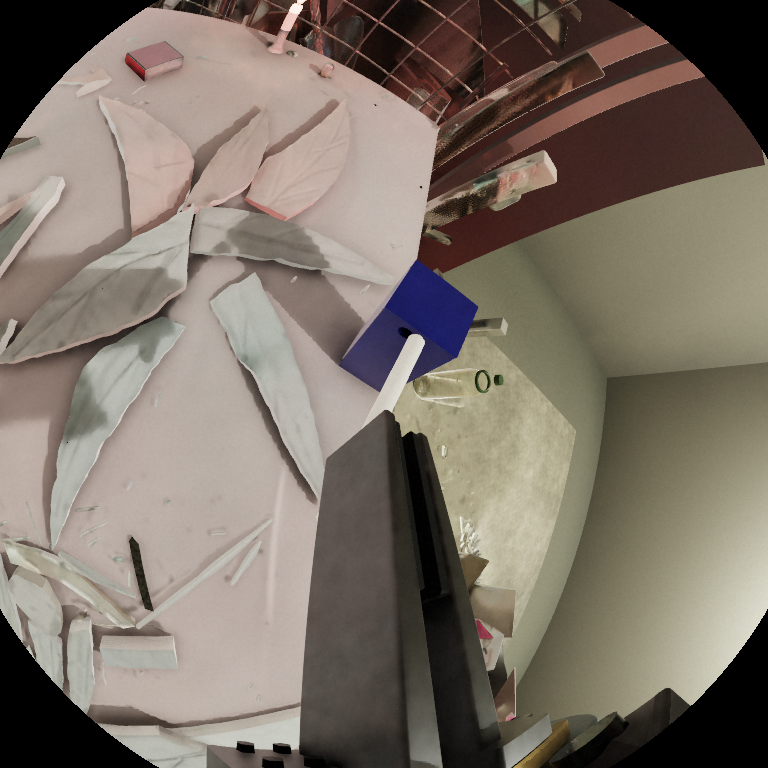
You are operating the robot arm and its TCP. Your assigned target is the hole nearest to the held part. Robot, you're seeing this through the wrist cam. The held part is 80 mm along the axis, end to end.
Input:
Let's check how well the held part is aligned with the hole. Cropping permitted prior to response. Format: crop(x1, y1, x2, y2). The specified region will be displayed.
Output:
crop(370, 290, 480, 400)
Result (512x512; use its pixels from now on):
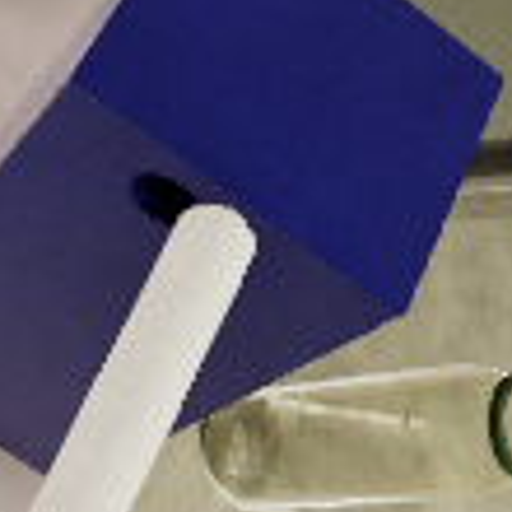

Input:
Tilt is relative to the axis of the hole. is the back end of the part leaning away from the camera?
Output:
yes

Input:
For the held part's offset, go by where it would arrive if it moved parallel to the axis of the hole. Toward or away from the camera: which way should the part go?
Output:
Away from the camera

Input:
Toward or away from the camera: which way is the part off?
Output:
Toward the camera

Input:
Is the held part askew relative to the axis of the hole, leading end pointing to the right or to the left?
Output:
Left

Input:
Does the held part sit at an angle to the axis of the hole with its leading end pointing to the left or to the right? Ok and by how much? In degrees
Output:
Left, 2°

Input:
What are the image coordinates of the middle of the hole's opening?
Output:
(165, 201)

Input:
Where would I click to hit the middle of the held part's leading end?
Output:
(225, 218)

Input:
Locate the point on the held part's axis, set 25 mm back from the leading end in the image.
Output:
(102, 465)

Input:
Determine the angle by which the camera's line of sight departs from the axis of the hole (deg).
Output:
58°

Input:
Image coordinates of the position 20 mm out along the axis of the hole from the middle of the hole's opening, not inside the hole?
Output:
(69, 371)

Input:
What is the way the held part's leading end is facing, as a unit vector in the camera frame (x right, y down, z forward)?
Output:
[0.43, -0.84, 0.32]

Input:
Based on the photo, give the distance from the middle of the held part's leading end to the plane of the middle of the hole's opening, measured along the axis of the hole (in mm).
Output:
4 mm

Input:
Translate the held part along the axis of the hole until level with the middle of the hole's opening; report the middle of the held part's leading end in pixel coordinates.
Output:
(244, 182)

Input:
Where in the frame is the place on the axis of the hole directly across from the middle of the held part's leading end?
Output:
(146, 235)
